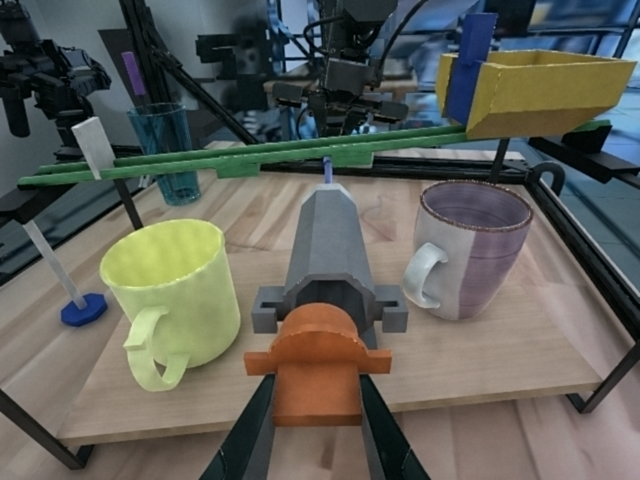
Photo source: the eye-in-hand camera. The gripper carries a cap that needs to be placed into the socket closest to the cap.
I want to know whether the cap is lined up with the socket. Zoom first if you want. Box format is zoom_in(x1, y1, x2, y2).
zoom_in(190, 230, 410, 450)
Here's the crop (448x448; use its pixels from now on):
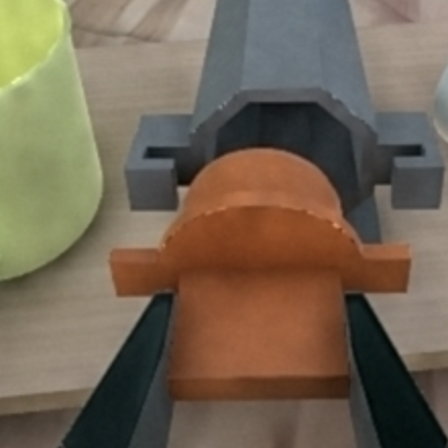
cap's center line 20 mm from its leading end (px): (260, 270)
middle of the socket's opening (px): (283, 166)
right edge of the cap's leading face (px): (335, 202)
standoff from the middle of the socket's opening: 10.1 mm
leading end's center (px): (261, 202)

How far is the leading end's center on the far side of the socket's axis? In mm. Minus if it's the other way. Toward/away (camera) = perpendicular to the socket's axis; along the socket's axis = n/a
3.0

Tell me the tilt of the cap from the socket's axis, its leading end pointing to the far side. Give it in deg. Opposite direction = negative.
-4

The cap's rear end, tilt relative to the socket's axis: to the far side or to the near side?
far side

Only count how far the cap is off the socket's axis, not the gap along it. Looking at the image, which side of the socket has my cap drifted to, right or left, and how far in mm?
Left, 5.5 mm
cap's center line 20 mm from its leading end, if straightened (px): (259, 266)
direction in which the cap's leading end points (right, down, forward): [0.01, -0.52, 0.86]
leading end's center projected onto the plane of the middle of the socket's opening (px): (262, 174)
